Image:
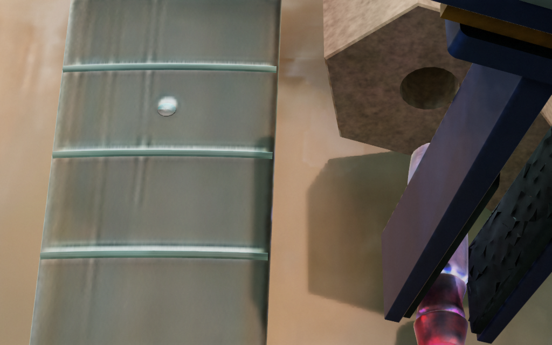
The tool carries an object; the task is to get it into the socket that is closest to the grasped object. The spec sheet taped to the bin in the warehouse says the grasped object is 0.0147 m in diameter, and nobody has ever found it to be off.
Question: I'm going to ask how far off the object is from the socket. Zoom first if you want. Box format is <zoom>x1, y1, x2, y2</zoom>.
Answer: <zoom>212, 5, 552, 345</zoom>
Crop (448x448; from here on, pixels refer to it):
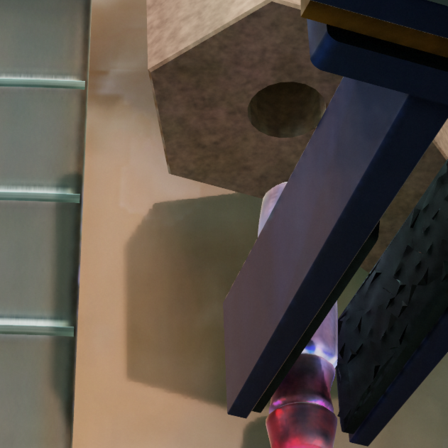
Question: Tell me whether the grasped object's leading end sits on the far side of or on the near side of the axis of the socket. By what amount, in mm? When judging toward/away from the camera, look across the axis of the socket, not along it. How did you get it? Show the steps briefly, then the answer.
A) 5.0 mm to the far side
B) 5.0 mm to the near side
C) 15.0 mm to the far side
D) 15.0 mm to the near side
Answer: Leading end at (294, 195), socket at (286, 110)
Gap along the axis ≈ 18.6 mm
Pushed straight in, it lands at (288, 127)
Its miss has a component of 17.8 px to the far side
Scale that way ≈ 3.58 px/mm
Offset = 17.8 / 3.58 = 5.0 mm
=> A
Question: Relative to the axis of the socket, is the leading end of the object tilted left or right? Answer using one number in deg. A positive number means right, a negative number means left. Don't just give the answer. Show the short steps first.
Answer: Leading end at (294, 195)
50 mm back along its center line: (301, 421)
If it were straight, that would be at (311, 400)
The difference has a component of 11.8 px left
At about 5.62 px/mm, that's 11.8 / 5.62 = 2.1 mm
Its rear end leans asin(2.1 / 50) = 2° that way, so its leading end points right
=> +2
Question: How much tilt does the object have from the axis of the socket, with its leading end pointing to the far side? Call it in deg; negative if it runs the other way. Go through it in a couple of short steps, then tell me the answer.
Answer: Leading end at (294, 195)
50 mm back along its center line: (301, 421)
If it were straight, that would be at (311, 400)
The difference has a component of 22.9 px to the far side
At about 3.41 px/mm, that's 22.9 / 3.41 = 6.7 mm
Its rear end leans asin(6.7 / 50) = 8° that way, so its leading end points to the near side
=> -8
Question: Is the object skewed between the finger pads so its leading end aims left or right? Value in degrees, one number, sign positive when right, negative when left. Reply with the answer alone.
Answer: -2
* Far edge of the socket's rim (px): (288, 137)
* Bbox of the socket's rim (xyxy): [247, 82, 325, 137]
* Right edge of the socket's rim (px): (326, 106)
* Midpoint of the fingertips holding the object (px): (296, 370)
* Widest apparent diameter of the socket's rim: 78 px
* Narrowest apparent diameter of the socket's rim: 55 px
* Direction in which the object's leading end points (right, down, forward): [0.03, -0.82, 0.57]
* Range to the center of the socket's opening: 42.4 cm
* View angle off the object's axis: 55 degrees
